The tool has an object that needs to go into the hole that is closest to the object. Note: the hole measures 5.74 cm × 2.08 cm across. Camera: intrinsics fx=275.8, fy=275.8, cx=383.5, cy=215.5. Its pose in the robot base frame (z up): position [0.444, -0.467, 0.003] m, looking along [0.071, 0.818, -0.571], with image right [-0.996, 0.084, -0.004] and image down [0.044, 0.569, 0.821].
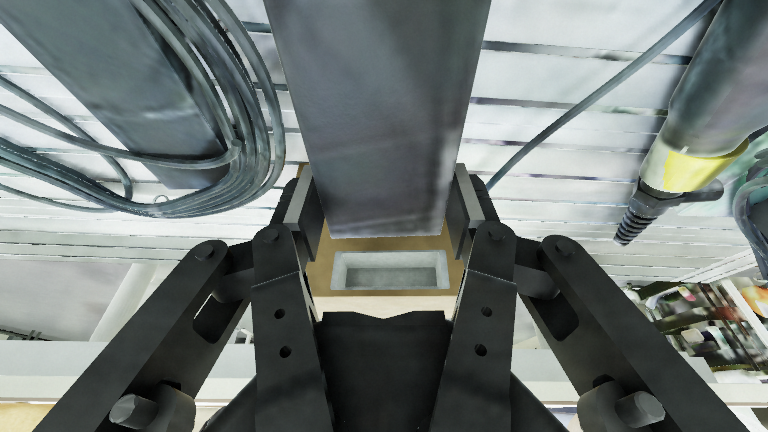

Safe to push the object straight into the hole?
Not yet. Swing the object's rear end 6° closer to the camera, pivoting on its leading end. Move the object 0.0148 m closer to the camera. Then guide it straight in.

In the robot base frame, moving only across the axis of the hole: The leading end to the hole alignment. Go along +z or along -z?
+z

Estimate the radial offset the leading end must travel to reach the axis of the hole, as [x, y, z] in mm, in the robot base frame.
[-1.1, 0.0, 14.7]

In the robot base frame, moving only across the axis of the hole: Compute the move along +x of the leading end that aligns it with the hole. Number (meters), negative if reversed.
-0.0011

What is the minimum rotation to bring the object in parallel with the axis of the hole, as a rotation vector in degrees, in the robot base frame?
[-6, 0, 0]
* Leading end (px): (385, 222)
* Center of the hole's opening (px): (389, 269)
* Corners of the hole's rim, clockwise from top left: (340, 253), (439, 251), (443, 286), (337, 287)
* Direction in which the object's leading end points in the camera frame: [0.06, 0.65, 0.76]
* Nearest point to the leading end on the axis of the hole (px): (387, 248)
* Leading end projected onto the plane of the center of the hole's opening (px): (387, 246)
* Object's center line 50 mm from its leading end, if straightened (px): (379, 148)
